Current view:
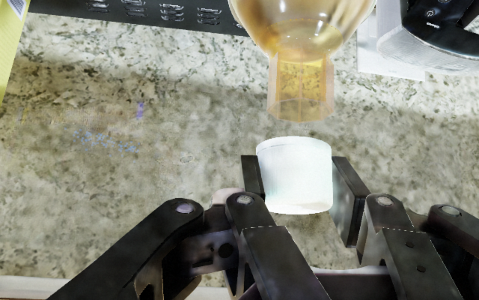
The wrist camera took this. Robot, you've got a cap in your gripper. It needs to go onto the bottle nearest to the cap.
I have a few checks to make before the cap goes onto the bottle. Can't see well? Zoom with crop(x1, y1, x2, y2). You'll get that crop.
crop(200, 70, 360, 230)
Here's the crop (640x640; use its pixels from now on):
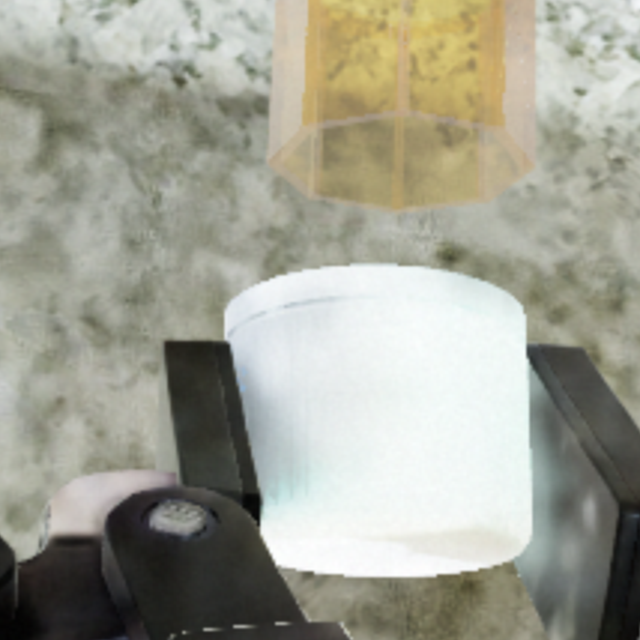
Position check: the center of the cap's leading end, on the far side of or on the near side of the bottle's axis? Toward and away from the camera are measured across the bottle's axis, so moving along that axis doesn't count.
Far side
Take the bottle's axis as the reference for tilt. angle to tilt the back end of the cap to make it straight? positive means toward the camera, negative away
-4°
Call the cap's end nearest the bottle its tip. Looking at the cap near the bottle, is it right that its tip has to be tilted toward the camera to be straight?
Yes
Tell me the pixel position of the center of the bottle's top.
(399, 166)
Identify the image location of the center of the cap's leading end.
(372, 319)
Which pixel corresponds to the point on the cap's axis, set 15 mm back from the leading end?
(370, 455)
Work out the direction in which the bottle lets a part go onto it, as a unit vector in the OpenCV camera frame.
[0.06, -0.95, 0.29]
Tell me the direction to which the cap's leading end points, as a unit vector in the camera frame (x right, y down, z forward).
[0.06, -0.93, 0.36]
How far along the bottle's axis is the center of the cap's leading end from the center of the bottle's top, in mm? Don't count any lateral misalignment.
12.6 mm
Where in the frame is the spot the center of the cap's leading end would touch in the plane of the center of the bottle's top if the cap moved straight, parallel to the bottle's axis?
(374, 209)
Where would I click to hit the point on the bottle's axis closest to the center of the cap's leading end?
(397, 283)
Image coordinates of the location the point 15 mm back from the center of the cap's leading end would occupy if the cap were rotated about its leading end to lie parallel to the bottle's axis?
(369, 457)
